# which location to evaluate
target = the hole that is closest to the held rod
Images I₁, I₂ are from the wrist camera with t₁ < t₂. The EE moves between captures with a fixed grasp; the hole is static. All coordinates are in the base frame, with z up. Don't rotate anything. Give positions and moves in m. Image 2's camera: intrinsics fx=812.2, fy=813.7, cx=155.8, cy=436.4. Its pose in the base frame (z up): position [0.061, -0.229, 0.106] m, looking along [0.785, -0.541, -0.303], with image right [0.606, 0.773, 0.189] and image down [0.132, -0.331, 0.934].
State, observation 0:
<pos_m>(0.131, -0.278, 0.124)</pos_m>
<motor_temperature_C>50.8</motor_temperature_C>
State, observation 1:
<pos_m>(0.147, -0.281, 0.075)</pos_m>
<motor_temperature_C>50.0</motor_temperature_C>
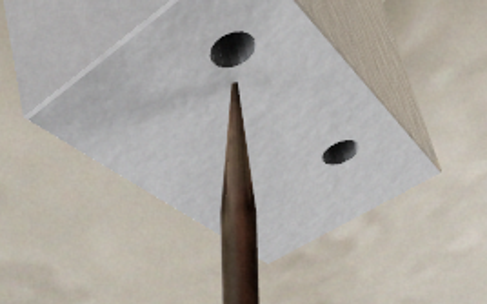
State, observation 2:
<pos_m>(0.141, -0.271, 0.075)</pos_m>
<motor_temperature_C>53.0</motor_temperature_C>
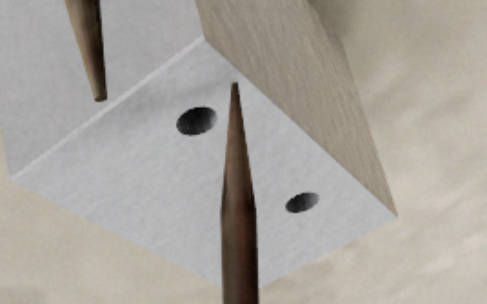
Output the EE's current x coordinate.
0.141
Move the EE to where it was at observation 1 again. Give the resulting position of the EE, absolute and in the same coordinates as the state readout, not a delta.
(0.147, -0.281, 0.075)
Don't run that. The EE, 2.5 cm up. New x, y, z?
(0.141, -0.271, 0.100)
